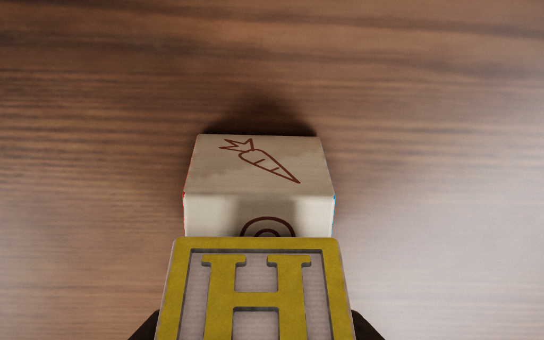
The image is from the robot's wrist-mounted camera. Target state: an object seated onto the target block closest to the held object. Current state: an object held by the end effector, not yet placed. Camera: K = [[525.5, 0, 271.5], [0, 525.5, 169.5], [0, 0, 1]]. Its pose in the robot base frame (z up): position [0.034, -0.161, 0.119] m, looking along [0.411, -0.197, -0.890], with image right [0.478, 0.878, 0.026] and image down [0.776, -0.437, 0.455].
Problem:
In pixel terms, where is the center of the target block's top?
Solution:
(257, 257)
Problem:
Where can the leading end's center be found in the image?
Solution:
(256, 291)
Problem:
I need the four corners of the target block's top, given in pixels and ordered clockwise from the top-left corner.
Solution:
(180, 192), (337, 195), (324, 314), (186, 312)
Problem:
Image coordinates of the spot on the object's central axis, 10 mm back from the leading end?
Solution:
(255, 334)
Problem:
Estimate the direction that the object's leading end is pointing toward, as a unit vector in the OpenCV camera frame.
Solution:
[-0.02, -0.58, 0.81]
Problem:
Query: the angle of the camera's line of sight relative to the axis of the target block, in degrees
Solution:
36.6°
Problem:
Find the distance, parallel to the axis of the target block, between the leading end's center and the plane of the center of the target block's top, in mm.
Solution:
7 mm
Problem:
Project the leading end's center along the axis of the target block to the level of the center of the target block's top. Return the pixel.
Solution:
(256, 269)
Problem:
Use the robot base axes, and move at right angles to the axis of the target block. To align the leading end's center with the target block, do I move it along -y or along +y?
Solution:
+y
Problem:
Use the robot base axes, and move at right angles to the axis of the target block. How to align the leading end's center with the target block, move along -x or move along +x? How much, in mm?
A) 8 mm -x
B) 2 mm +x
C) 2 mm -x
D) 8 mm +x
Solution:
C
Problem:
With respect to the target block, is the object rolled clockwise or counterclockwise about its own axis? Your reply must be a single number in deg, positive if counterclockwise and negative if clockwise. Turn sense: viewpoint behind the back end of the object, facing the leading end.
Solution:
1.0
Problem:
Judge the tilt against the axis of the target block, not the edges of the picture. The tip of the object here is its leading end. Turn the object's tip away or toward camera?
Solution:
away
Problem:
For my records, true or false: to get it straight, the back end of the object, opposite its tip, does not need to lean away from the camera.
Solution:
True
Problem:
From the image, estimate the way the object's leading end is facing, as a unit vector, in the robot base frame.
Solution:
[-0.13, 0.08, -0.99]
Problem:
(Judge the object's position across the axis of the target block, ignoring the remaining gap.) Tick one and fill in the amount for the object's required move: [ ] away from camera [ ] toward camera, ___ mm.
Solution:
Toward camera, 3 mm
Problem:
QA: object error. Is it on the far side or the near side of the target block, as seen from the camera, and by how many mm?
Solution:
Far side, 3 mm
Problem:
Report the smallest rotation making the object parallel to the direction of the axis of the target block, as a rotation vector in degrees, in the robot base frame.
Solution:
[-5, -7, 0]
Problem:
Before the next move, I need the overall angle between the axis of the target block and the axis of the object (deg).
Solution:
8.6°
